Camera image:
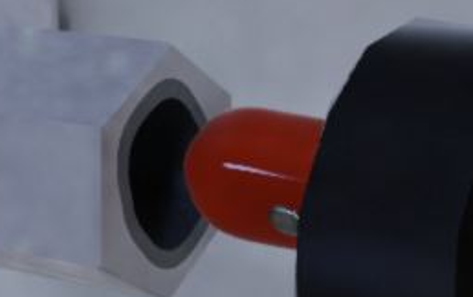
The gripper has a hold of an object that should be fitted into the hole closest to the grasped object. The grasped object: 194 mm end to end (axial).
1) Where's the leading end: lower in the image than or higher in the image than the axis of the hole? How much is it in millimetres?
1.8 mm higher
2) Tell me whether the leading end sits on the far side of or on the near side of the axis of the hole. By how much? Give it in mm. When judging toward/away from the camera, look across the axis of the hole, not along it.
3.4 mm to the near side
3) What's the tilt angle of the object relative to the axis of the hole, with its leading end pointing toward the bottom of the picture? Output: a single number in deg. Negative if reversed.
-1
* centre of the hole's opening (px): (171, 175)
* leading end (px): (193, 164)
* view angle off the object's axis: 59°
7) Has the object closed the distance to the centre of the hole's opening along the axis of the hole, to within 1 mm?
no
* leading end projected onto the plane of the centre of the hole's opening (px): (159, 159)
